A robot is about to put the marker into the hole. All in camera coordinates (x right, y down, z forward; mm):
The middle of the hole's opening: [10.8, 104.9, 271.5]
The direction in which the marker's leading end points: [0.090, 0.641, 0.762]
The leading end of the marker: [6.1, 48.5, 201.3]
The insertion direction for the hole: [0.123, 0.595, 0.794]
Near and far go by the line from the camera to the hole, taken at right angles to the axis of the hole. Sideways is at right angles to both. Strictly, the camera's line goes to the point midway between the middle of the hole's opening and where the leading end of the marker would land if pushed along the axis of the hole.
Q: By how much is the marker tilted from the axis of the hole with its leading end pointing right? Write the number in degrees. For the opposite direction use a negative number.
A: -3
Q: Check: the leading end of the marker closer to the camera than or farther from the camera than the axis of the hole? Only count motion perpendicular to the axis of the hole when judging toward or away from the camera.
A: farther
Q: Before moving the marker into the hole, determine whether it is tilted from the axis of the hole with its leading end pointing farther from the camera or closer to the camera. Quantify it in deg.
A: 3° closer
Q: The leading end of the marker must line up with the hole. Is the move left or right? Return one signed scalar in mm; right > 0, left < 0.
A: -6.9
